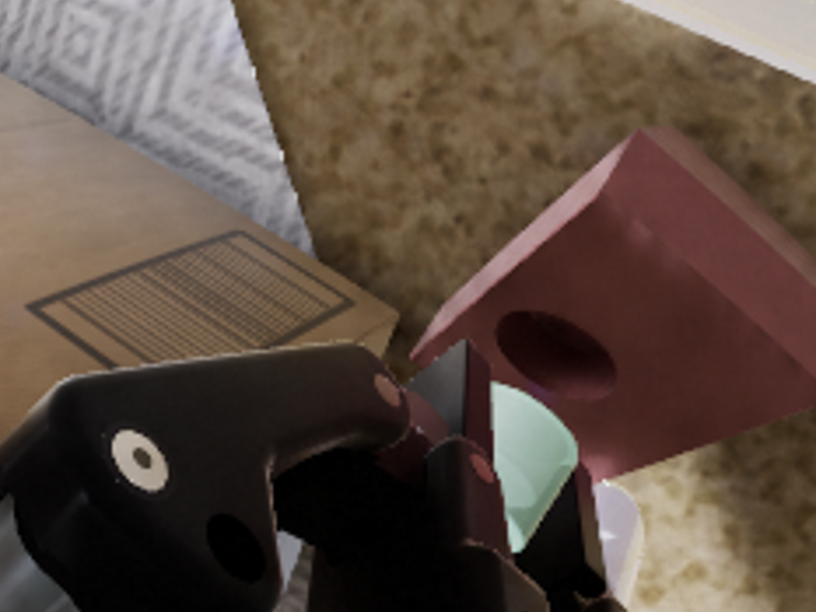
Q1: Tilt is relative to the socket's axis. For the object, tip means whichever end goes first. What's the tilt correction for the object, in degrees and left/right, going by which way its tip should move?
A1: 5° left
